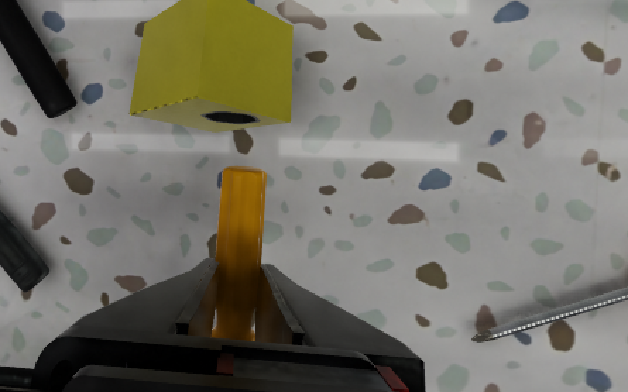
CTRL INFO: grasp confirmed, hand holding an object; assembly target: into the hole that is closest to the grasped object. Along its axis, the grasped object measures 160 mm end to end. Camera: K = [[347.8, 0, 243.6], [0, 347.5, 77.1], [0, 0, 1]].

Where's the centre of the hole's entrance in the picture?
(230, 118)
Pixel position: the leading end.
(244, 167)
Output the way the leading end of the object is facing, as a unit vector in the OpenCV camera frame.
[0.07, -0.99, 0.14]
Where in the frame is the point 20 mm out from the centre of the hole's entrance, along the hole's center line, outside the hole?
(227, 166)
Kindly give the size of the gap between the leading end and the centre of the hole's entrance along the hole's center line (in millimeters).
20 mm
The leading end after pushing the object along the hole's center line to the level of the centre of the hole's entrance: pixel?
(248, 118)
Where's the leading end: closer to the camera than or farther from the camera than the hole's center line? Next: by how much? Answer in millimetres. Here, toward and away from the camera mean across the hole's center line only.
Unclear from this view: probably between 8 mm closer and 5 mm farther. A closer look or another angle would help.
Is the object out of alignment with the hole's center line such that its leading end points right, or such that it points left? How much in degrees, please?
0°
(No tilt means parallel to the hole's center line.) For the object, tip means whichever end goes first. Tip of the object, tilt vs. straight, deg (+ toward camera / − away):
11°
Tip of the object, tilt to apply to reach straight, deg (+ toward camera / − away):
-11°
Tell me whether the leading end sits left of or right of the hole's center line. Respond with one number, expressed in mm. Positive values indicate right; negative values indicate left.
7
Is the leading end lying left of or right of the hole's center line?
right
